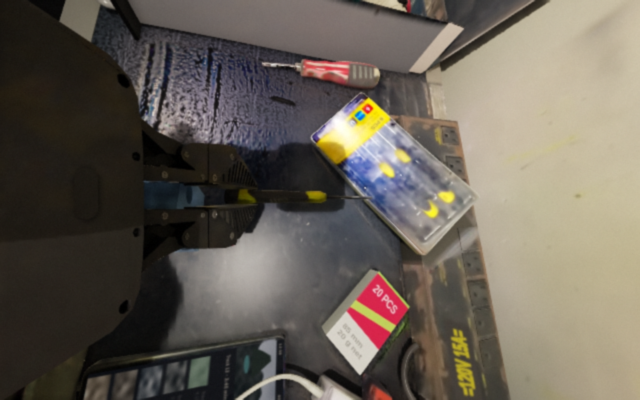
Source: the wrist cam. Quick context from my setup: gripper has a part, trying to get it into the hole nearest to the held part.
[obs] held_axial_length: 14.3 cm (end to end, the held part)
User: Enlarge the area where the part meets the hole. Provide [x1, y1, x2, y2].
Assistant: [160, 120, 300, 260]
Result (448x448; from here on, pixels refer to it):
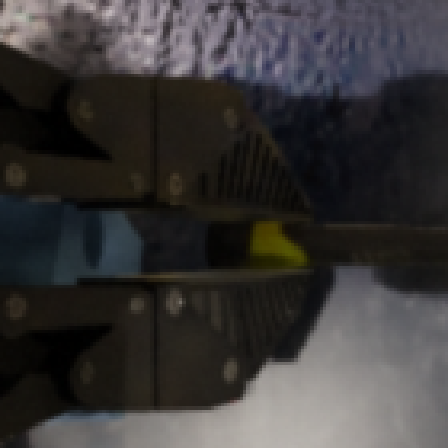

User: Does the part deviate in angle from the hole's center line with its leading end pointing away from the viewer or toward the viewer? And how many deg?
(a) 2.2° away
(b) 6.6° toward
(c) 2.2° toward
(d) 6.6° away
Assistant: d

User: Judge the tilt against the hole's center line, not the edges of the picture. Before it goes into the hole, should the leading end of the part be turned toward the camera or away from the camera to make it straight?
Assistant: toward

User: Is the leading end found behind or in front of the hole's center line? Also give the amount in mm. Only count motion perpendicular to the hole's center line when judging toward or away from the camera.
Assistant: Hard to tell from this view: somewhere between 7.0 mm in front and 4.0 mm behind. A closer look or another angle would help.
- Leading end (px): (212, 245)
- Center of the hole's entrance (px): (93, 238)
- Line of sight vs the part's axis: 74.2°
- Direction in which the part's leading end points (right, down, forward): [-0.99, -0.01, -0.14]
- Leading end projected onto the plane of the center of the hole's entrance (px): (89, 244)
